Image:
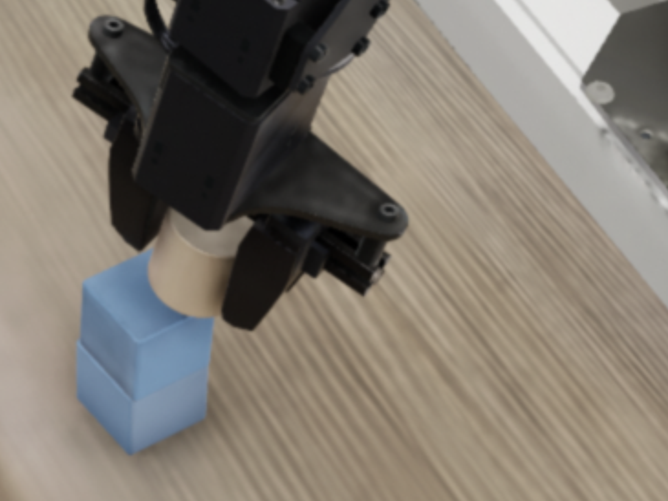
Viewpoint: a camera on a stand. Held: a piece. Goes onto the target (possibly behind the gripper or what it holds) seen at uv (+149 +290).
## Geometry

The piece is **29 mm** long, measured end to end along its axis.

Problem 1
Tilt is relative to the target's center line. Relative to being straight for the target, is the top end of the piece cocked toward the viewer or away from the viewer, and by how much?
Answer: Toward the viewer, 5.7°
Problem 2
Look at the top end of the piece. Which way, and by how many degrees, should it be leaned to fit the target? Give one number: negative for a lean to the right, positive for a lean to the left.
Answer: +10.0°
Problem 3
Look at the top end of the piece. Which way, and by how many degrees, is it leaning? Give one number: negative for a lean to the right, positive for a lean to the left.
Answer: -10.0°
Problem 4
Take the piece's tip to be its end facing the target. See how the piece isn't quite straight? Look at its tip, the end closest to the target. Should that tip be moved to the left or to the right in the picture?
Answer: Right
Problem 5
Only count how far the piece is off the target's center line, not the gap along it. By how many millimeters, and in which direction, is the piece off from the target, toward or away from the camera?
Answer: 5.2 mm toward the camera
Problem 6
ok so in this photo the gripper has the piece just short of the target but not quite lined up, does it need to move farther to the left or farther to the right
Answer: farther to the left
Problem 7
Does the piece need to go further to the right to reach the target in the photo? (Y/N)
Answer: N
